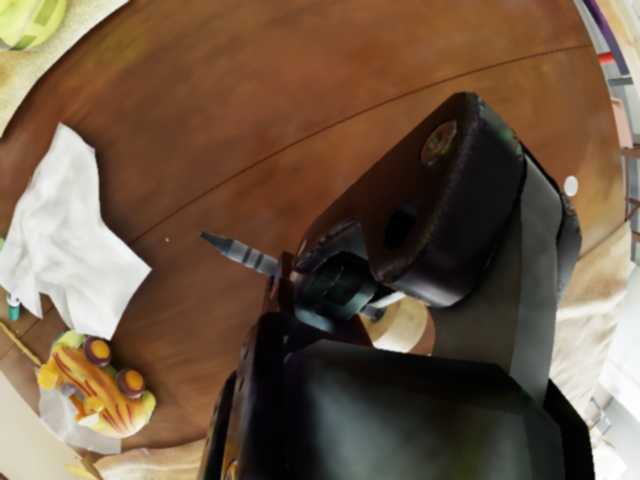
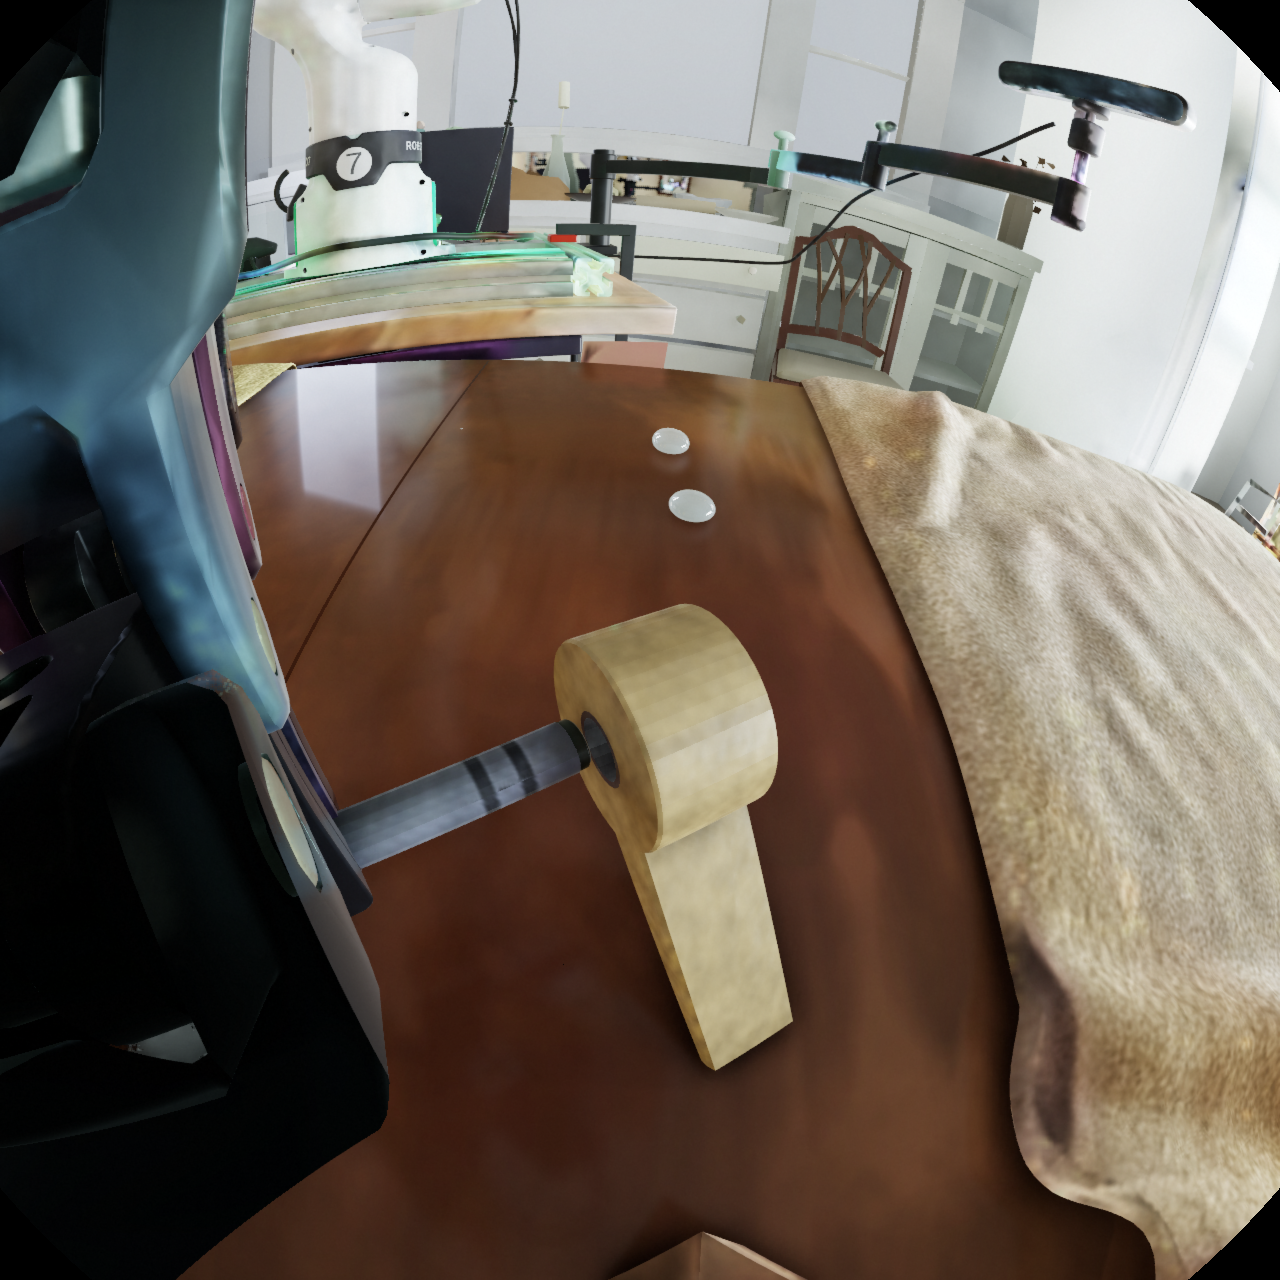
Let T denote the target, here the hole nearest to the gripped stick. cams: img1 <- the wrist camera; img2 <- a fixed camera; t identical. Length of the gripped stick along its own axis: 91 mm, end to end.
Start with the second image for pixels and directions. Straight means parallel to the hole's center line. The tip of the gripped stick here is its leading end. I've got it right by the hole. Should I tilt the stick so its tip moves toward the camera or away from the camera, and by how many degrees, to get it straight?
Tip toward the camera, 5°

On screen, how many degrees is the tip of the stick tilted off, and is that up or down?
3°, up

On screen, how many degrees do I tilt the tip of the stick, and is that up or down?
3°, down

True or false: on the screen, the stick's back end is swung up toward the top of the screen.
False

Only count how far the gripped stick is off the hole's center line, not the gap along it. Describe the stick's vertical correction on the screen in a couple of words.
Move it down

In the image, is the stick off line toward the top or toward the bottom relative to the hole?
Toward the top

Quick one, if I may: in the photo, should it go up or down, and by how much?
Down, 2.1 mm

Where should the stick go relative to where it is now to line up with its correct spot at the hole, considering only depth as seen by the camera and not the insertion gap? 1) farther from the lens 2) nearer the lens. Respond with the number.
1
